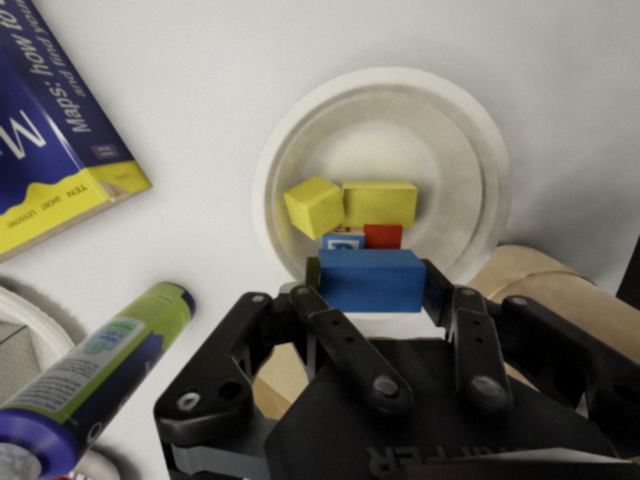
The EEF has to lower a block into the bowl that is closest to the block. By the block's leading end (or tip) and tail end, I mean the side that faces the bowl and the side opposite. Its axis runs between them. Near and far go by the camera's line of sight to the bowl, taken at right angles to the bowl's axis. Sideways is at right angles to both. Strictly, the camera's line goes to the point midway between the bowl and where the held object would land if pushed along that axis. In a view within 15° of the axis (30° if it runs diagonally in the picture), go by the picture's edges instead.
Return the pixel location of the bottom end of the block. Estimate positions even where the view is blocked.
[363, 269]

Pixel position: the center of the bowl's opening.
[377, 213]

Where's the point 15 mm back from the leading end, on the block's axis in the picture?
[367, 279]

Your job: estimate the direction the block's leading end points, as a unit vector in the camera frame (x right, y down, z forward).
[0.00, -0.32, 0.95]

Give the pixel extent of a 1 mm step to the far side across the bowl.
1.6

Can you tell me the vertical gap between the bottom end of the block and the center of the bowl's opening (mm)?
3

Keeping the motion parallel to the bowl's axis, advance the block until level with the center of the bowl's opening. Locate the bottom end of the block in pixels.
[362, 267]

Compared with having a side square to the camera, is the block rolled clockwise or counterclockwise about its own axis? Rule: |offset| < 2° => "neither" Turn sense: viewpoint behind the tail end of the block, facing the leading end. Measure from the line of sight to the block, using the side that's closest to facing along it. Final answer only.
Clockwise

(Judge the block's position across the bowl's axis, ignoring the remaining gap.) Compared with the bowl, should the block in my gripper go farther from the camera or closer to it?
It should go closer to the camera.

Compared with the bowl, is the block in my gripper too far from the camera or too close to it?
It's too far from the camera.

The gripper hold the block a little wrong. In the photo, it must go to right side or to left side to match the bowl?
Right side

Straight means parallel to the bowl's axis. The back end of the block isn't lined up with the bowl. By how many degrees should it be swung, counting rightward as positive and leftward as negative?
-4°

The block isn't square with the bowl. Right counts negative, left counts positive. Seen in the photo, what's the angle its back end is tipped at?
-4°

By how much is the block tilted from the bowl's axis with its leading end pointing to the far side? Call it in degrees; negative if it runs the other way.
1
